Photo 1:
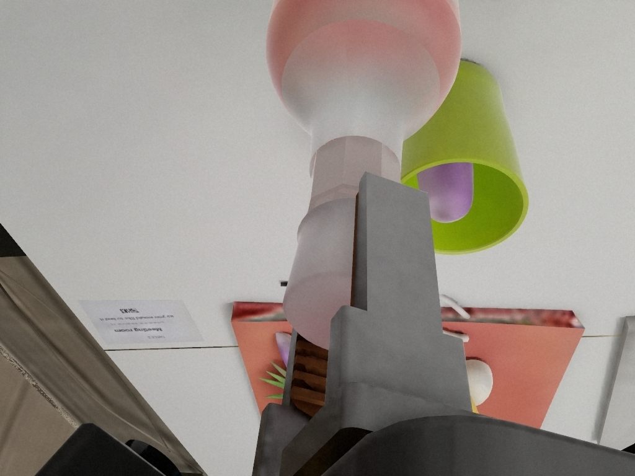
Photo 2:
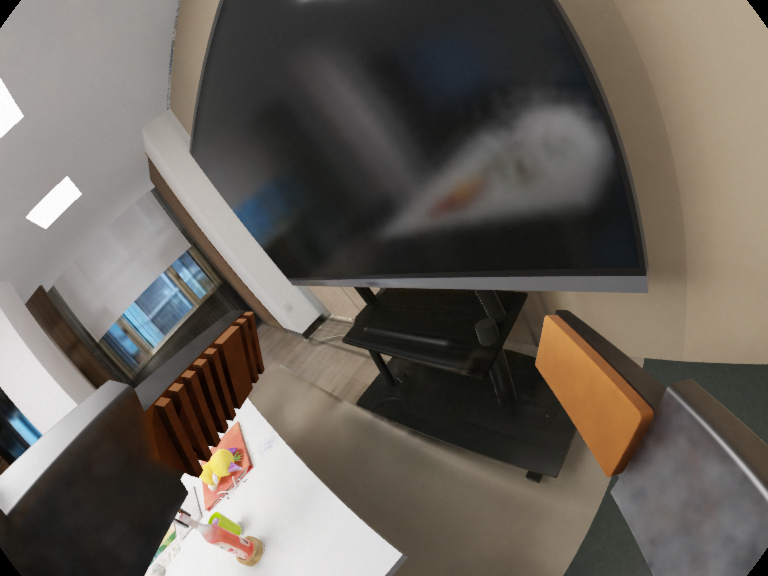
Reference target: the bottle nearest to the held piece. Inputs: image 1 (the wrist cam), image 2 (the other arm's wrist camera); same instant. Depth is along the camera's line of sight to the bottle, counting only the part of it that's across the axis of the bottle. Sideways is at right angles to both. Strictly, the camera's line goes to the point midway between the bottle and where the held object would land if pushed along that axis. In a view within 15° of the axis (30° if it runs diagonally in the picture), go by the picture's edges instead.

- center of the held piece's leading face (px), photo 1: (360, 245)
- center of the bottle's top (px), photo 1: (351, 218)
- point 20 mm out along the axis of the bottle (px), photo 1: (347, 280)
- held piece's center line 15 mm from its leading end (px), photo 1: (351, 293)
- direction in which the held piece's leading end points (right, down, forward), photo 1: [0.17, -0.71, 0.68]
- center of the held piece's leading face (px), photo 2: (188, 521)
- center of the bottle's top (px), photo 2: (191, 522)
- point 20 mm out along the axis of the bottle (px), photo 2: (185, 519)
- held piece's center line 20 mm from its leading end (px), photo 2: (182, 517)
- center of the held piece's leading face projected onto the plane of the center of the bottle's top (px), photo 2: (190, 522)
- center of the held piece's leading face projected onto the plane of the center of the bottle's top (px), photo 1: (361, 219)
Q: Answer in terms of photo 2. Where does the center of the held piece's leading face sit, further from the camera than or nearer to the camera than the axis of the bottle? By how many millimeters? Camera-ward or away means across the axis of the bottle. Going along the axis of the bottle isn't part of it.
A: further, 1.7 mm
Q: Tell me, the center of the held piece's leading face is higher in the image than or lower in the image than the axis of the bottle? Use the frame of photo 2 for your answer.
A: lower
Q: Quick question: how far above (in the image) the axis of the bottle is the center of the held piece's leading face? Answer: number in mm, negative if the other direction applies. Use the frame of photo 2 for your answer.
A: -1.8
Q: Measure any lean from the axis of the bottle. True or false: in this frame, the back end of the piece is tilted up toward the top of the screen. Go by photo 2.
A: True
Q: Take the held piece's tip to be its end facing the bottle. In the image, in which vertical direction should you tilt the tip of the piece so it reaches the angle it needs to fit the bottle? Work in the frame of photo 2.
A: Up
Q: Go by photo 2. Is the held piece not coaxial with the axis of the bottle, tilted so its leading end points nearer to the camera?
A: no
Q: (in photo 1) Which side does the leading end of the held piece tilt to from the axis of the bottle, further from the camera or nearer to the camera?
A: further
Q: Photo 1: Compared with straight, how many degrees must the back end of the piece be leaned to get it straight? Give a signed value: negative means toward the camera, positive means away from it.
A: +2.5°
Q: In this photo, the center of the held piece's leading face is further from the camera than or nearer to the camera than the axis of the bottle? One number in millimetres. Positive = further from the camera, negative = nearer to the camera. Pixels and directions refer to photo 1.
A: 0.1
